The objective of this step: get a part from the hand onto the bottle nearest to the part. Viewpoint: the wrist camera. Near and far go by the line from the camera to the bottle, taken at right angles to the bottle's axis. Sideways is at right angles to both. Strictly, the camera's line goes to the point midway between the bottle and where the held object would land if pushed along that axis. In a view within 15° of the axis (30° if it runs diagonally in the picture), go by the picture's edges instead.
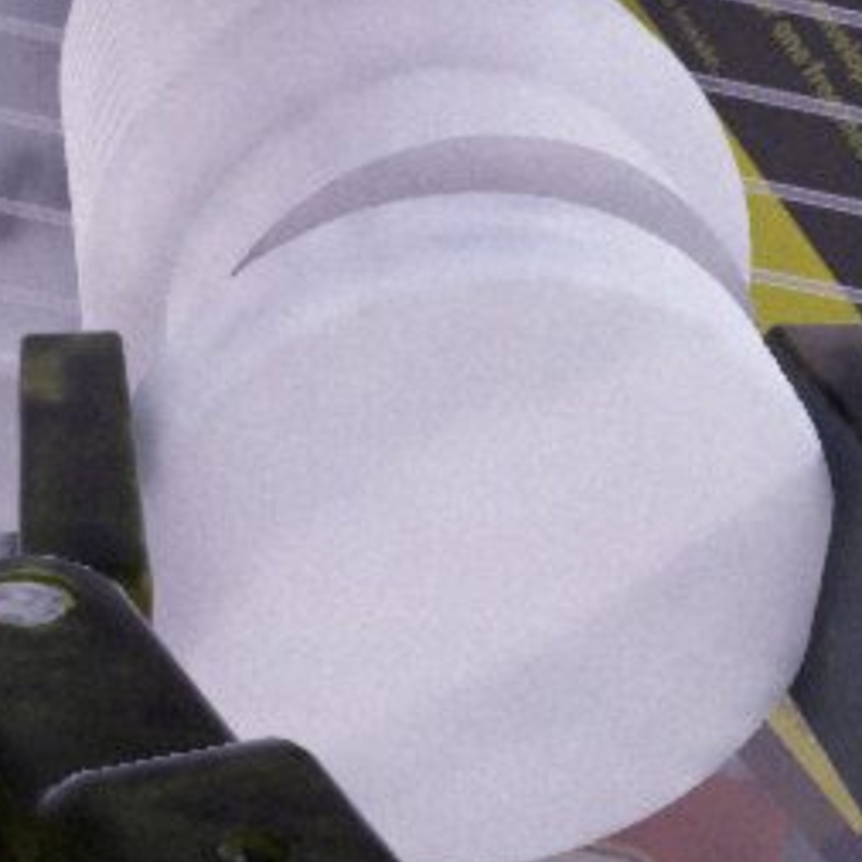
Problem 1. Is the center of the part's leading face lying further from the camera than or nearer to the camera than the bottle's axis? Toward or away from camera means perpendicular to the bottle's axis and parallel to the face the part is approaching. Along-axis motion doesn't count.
further
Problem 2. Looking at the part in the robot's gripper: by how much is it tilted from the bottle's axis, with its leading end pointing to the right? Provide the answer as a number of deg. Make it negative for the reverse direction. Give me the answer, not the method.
2
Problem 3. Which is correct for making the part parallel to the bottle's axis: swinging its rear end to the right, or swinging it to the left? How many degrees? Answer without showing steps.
right, 2°
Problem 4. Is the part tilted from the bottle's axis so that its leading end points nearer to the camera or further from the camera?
nearer
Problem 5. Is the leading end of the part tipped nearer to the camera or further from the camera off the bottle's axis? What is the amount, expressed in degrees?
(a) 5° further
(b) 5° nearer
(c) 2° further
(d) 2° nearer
b
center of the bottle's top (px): (472, 416)
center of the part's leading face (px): (443, 506)
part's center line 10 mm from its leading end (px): (469, 585)
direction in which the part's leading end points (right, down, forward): [-0.01, -0.53, 0.85]
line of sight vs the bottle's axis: 26°
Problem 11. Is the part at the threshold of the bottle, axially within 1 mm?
no
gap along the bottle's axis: 6.4 mm
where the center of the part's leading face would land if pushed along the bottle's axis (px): (428, 467)
